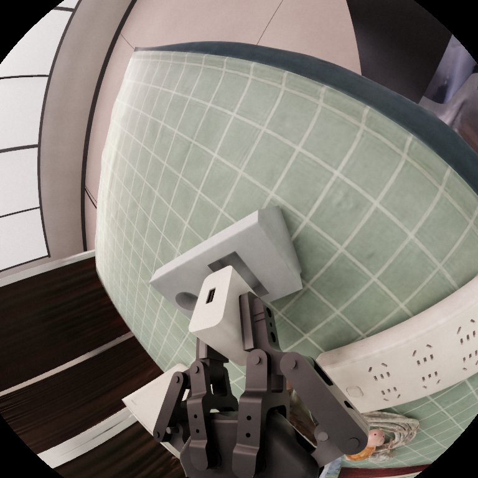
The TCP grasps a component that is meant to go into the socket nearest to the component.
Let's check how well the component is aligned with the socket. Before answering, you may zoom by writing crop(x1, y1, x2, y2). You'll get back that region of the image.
crop(160, 230, 330, 400)
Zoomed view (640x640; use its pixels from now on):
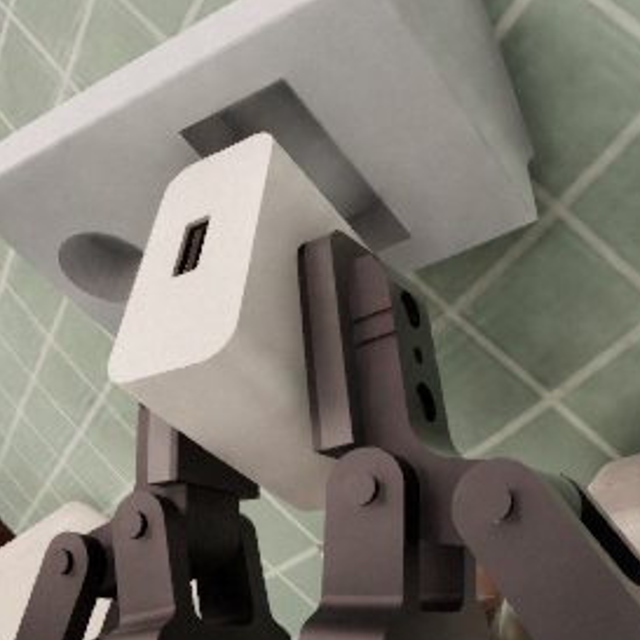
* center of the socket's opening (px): (300, 188)
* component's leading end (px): (295, 231)
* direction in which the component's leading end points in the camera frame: [0.10, -0.51, 0.85]

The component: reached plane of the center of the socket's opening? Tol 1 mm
no
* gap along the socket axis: 9.6 mm
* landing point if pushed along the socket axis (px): (299, 199)

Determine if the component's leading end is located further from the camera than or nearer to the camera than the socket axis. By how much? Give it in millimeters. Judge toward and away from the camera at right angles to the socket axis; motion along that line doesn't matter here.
further, 3.2 mm
